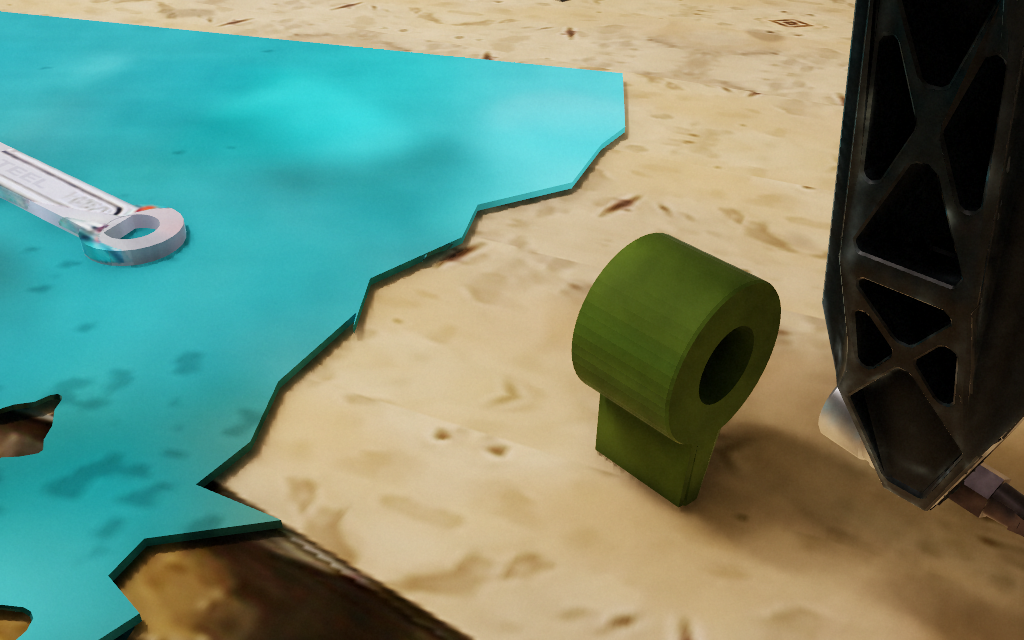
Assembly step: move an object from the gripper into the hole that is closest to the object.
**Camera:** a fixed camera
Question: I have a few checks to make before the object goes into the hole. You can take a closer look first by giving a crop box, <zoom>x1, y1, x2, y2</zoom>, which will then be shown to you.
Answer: <zoom>444, 60, 1024, 640</zoom>
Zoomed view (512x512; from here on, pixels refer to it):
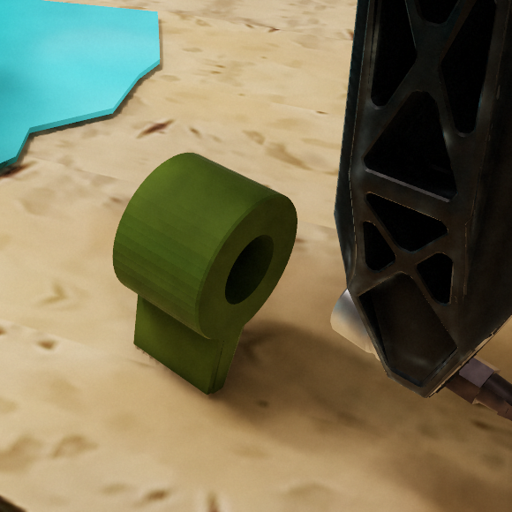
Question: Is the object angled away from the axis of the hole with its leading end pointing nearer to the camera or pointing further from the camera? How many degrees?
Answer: 2° further
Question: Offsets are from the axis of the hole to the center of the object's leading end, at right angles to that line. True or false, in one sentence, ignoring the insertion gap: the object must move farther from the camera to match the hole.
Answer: True, it must move farther from the camera.
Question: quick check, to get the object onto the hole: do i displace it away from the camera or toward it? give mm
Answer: away from the camera, 3.2 mm
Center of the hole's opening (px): (249, 269)
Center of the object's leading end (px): (350, 300)
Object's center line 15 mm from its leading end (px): (426, 349)
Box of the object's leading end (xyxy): [328, 272, 371, 328]
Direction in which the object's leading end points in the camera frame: [-0.62, -0.48, 0.62]
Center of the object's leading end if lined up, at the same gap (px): (344, 322)
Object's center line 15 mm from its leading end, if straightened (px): (430, 344)
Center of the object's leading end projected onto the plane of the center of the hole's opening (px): (253, 248)
